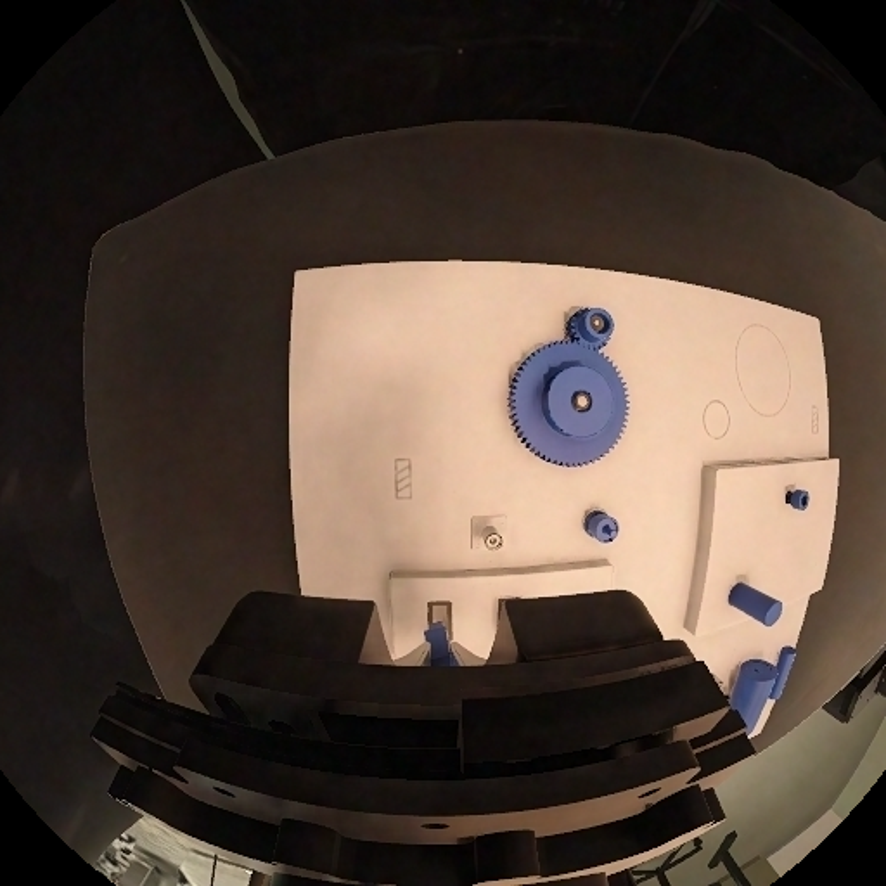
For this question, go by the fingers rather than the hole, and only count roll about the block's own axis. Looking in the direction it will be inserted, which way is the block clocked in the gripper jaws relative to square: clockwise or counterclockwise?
Counterclockwise
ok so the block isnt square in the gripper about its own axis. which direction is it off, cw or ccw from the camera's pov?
ccw
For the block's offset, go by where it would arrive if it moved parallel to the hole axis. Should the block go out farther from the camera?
Yes
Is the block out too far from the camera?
No
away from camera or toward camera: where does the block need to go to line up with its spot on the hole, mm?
away from camera, 1.7 mm
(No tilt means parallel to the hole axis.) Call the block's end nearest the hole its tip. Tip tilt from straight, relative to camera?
4° away from the camera.
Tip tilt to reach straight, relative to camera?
4° toward the camera.
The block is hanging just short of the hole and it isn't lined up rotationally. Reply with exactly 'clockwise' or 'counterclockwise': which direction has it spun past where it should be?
counterclockwise
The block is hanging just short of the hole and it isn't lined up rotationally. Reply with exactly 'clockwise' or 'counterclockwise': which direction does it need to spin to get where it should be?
clockwise
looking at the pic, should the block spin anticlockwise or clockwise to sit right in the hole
clockwise
